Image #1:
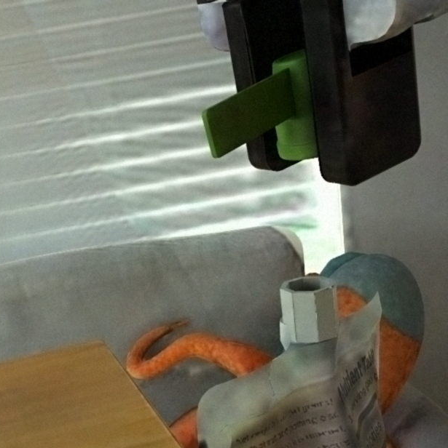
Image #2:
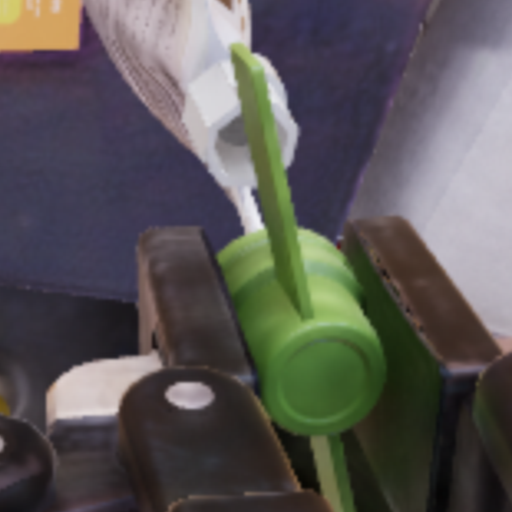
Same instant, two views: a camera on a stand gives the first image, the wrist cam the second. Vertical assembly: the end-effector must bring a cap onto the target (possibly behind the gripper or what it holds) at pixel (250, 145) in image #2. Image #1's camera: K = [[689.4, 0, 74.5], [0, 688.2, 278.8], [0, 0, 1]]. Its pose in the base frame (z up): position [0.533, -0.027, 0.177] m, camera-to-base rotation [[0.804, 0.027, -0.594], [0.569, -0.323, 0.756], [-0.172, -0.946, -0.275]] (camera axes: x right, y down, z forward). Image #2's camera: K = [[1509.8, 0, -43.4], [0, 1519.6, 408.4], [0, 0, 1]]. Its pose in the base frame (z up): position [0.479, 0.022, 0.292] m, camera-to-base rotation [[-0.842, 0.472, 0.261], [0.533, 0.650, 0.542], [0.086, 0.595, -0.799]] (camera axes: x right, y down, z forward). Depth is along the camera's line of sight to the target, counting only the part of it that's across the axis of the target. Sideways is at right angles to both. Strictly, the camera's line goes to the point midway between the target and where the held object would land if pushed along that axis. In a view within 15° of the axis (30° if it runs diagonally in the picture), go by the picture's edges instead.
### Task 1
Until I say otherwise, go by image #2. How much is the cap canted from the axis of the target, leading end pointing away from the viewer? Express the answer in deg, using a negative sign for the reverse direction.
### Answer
8
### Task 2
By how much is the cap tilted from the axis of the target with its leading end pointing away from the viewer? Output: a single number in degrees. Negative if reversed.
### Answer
8
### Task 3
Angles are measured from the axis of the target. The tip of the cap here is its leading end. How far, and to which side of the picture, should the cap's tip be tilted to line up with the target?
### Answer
5° to the right
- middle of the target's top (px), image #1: (307, 284)
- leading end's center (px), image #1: (323, 146)
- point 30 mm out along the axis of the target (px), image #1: (296, 155)
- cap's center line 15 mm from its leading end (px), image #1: (308, 76)
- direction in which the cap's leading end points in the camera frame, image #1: [0.32, 0.89, 0.32]
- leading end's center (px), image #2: (271, 302)
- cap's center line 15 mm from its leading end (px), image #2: (311, 361)
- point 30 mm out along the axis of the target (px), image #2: (315, 270)
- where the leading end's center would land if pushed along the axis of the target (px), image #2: (209, 168)
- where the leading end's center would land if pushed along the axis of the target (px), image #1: (333, 285)
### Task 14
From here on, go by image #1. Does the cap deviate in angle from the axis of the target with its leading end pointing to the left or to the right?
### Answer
right
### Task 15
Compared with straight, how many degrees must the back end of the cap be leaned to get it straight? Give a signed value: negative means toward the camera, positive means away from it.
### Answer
+6°
